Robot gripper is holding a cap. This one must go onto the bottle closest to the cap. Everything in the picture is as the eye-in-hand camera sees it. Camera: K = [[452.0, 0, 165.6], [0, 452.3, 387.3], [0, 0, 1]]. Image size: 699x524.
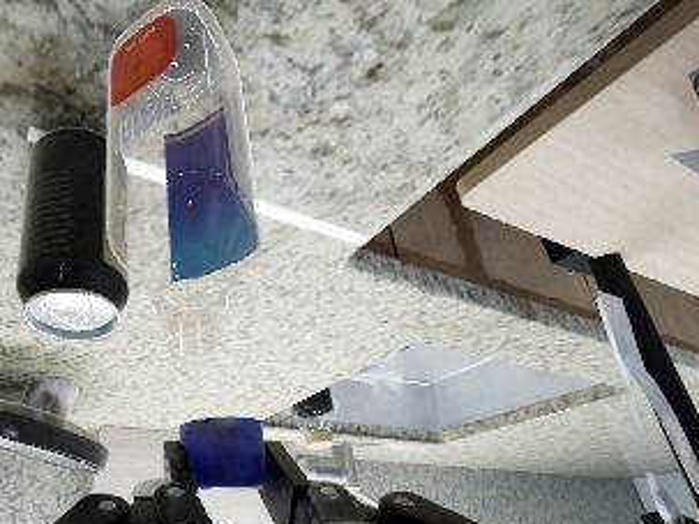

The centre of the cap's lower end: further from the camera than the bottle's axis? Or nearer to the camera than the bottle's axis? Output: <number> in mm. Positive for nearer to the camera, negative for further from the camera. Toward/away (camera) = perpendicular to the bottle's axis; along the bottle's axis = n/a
3.0

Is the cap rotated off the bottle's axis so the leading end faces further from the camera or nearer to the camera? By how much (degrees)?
5° nearer

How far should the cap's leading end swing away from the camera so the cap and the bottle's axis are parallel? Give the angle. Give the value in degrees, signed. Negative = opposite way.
5
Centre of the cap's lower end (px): (220, 425)
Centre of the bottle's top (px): (193, 344)
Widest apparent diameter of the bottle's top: 62 px
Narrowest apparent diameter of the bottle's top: 29 px
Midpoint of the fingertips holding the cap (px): (219, 464)
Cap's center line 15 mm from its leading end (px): (222, 466)
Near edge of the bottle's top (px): (191, 328)
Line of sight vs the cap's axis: 78°
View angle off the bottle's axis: 63°
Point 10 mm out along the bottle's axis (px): (195, 366)
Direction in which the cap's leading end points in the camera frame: [-0.03, -0.96, 0.29]
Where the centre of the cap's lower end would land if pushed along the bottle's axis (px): (212, 338)
